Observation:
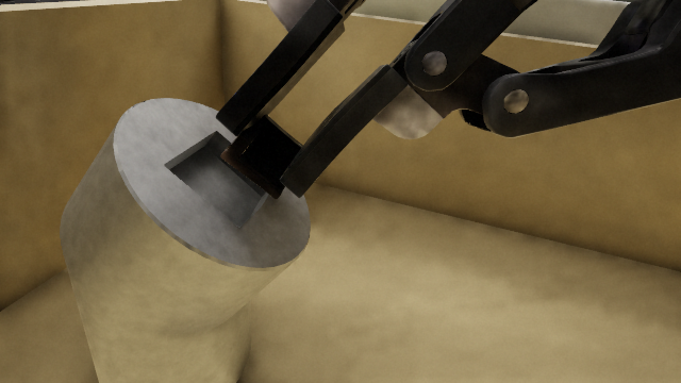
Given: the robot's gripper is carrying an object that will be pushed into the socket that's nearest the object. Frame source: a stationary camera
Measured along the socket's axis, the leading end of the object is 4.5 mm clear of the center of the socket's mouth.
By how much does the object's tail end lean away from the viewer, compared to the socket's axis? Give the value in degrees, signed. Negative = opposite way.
+12.4

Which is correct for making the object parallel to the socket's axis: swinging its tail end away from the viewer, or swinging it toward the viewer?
toward

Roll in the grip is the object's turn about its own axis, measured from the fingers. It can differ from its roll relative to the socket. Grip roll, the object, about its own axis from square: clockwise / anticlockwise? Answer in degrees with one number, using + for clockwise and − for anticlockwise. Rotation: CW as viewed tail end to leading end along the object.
-5.5

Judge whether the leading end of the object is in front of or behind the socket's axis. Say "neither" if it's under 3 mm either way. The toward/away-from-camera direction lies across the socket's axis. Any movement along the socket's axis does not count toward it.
behind

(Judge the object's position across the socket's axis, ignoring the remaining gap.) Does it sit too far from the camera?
Yes.

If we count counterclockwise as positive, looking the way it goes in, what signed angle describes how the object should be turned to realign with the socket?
-6.2°

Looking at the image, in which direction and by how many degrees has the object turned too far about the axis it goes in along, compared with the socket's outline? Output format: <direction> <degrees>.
counterclockwise 6.2
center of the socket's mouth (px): (227, 176)
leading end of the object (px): (256, 167)
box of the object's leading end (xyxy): [219, 136, 285, 202]
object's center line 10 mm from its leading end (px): (280, 139)
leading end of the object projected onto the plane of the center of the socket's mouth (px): (246, 178)
